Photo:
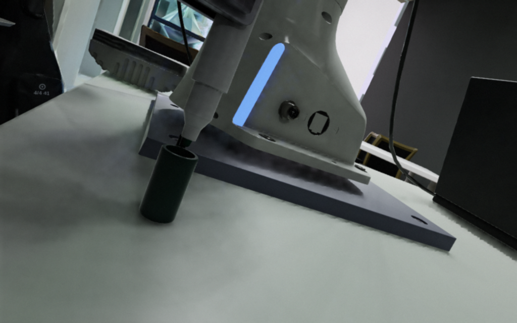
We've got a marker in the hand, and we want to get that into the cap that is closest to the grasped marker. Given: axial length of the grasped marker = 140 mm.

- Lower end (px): [185, 146]
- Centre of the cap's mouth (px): [180, 151]
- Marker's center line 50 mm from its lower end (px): [225, 44]
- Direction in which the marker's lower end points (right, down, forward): [-0.39, 0.91, 0.12]
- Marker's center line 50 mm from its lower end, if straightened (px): [224, 43]
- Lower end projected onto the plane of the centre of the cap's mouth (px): [183, 150]
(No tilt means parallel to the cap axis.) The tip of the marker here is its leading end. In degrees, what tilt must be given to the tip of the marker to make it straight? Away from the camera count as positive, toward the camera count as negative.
+4°
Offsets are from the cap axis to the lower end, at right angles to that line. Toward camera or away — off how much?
4.0 mm away from the camera.
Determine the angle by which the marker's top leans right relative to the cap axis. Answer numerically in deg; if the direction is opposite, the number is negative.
1
